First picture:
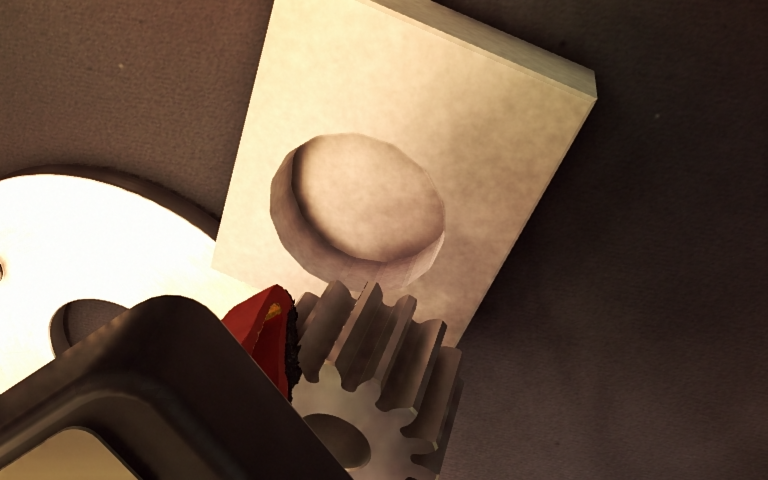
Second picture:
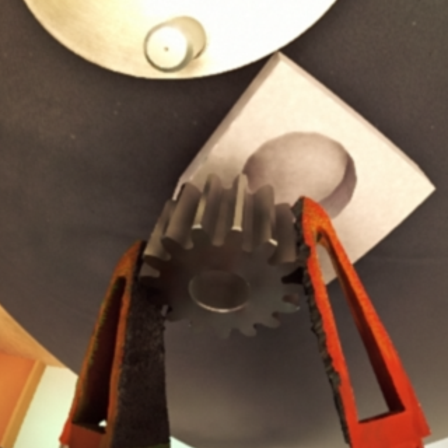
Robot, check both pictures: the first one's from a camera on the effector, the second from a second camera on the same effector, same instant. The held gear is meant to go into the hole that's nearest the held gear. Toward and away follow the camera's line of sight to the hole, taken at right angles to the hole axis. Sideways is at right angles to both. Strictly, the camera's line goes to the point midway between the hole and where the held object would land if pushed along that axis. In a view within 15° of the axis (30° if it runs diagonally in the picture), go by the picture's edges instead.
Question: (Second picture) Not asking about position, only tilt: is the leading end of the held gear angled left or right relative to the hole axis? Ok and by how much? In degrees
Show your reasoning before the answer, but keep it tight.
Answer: Leading end at (228, 232)
20 mm back along its center line: (222, 277)
If it were straight, that would be at (223, 280)
The difference has a component of 0.7 px left
At about 3.77 px/mm, that's 0.7 / 3.77 = 0.2 mm
Its tail end leans asin(0.2 / 20) = 1° that way, so its leading end points right
Answer: right, 1 degree
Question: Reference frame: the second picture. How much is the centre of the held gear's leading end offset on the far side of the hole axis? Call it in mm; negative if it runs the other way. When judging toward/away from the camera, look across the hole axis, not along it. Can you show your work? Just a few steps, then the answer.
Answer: The second picture: leading end at (228, 232), hole at (299, 186)
The first picture: leading end at (372, 356), hole at (354, 218)
Let g be the gap along the axis, d the offset away from the second picture's camera, and s the offset to the right in the second picture
s ≈ -24.2 mm
In the second picture it looks 9.8 mm out along the axis: 0.56 g + 0.82 d + 0.15 s = 9.8
In the first picture it looks 25.0 mm out along the axis: 0.55 g - 0.62 d - 0.57 s = 25.0
Solving: g = 21.9 mm, d = 1.4 mm
Answer: 1.4
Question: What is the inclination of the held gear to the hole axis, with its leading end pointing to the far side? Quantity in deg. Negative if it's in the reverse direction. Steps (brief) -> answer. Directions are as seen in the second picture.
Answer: Leading end at (228, 232)
20 mm back along its center line: (222, 277)
If it were straight, that would be at (223, 280)
The difference has a component of 3.2 px to the near side
At about 2.46 px/mm, that's 3.2 / 2.46 = 1.3 mm
Its tail end leans asin(1.3 / 20) = 4° that way, so its leading end points to the far side
Answer: 4
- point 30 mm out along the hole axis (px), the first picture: (314, 289)
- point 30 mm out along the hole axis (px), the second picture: (310, 242)
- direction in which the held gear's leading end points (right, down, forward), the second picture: [0.06, -0.37, 0.93]
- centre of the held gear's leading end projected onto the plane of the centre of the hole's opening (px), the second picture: (232, 192)
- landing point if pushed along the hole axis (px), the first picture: (393, 299)
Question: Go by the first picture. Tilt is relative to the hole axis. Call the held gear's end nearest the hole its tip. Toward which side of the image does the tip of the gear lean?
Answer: Right
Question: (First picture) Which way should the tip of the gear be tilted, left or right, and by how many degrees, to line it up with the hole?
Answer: Left, 2 degrees
